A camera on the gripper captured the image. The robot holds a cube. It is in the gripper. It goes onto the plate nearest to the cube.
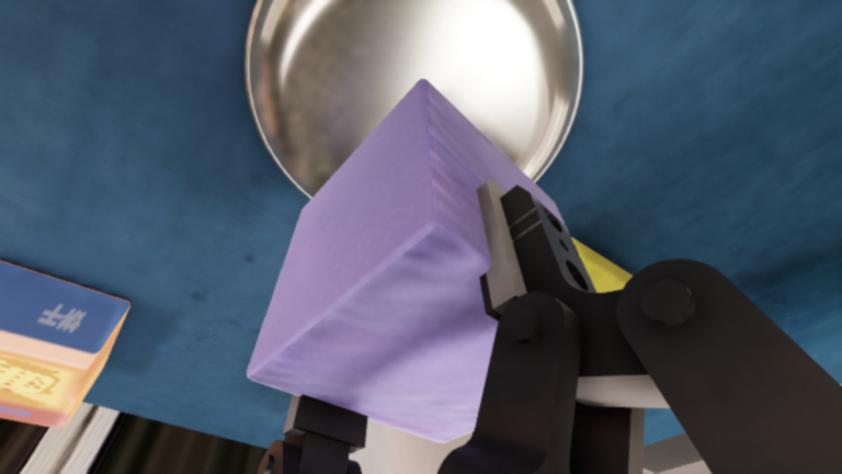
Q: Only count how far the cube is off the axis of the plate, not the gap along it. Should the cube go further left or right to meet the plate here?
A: left
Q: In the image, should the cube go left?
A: Yes
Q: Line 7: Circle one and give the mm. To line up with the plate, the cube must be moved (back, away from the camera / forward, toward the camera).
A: Forward, toward the camera, 21.9 mm
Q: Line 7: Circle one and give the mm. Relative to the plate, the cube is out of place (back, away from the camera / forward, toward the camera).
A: Back, away from the camera, 21.9 mm
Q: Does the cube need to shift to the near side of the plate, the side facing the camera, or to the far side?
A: near
